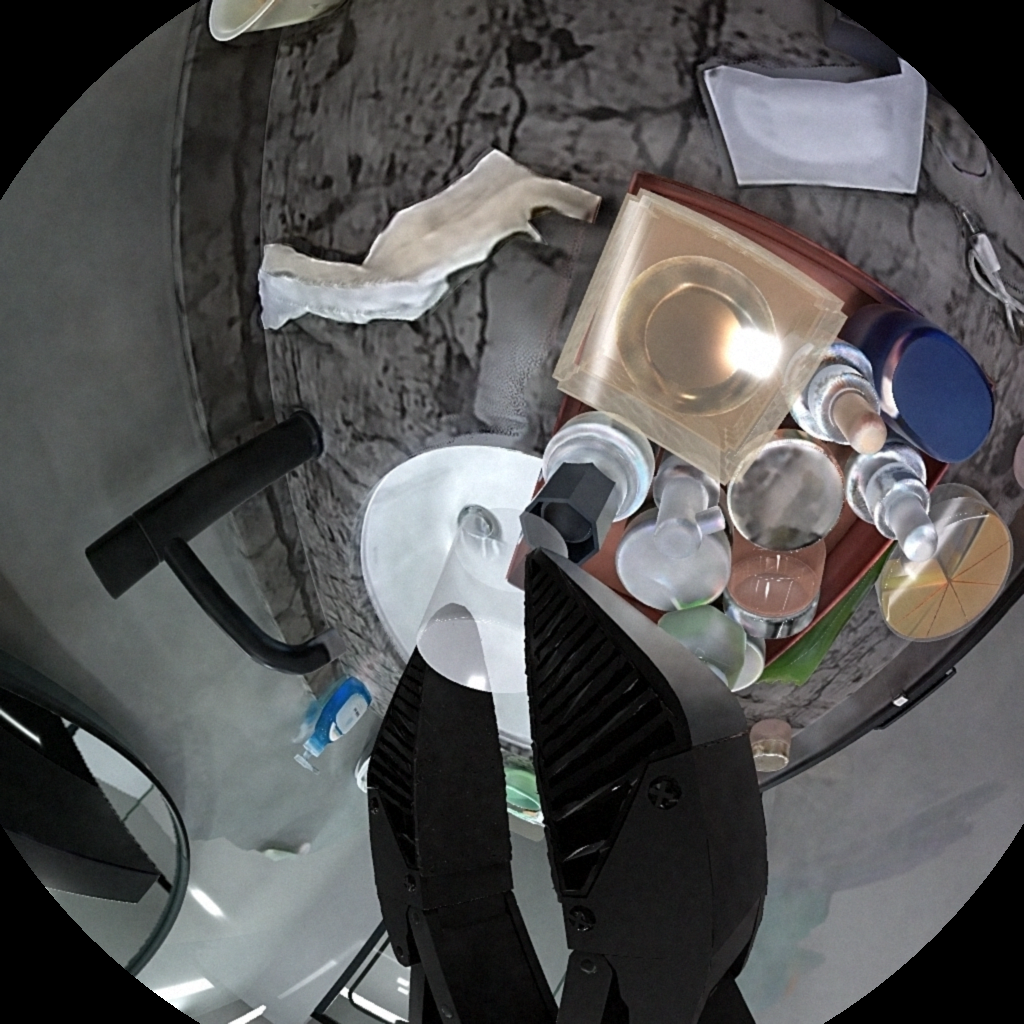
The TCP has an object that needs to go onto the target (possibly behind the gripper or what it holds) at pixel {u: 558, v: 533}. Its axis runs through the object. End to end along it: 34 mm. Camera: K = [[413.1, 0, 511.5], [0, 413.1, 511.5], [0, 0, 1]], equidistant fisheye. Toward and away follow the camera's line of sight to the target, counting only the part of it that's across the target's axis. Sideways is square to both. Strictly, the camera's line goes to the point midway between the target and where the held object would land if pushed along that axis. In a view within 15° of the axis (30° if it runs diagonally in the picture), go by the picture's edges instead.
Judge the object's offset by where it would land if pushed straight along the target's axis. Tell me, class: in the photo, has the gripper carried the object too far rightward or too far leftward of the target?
It has carried it too far leftward.

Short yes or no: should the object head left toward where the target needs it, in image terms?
No

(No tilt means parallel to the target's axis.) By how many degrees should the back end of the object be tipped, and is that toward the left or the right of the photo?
16.0°, toward the left.

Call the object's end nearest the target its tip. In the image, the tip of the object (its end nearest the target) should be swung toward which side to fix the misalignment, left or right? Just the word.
right

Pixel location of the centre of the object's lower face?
x=510, y=553

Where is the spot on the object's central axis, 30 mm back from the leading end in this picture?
x=488, y=645

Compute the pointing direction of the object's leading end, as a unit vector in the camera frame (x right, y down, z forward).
[0.16, -0.61, 0.78]

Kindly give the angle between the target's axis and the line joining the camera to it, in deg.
41.5°

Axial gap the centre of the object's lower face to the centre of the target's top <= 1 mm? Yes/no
No

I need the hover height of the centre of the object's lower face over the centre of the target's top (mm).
15.9 mm

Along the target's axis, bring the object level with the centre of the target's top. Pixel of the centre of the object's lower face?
x=533, y=522

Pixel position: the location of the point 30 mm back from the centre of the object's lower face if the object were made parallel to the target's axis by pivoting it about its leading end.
x=452, y=632
